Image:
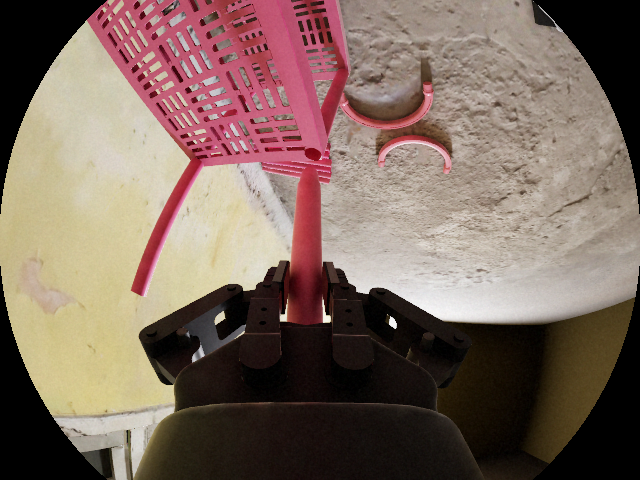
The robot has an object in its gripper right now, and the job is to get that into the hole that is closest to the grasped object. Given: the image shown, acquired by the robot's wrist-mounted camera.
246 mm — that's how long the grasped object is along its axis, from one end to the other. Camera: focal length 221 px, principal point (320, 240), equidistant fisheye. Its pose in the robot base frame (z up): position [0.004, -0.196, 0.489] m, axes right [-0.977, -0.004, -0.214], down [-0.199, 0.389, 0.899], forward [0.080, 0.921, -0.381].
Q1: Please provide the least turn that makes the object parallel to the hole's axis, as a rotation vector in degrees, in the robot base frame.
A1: [-15, 13, 0]
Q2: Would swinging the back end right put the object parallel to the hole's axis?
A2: No
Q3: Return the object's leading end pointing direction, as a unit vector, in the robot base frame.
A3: [0.21, 0.26, -0.94]
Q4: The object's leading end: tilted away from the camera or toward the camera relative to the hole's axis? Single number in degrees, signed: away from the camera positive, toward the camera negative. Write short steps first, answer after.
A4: If it were straight, the object would be seen about 52° from end-on
It's seen about 35° from end-on
Its back end leans 52 - 35 = 17° toward the camera, so its leading end points away from the camera
Answer: 17
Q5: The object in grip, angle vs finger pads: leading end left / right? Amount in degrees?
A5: 0 deg
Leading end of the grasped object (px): (309, 173)
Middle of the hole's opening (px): (312, 154)
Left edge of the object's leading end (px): (301, 171)
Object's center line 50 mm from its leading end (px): (308, 203)
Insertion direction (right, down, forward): [0.21, -0.90, 0.38]
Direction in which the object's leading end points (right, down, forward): [-0.01, -0.79, 0.61]
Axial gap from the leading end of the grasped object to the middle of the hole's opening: 30.8 mm
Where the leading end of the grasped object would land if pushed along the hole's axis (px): (315, 154)
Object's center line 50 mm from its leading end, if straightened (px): (298, 210)
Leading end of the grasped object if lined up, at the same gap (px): (306, 172)
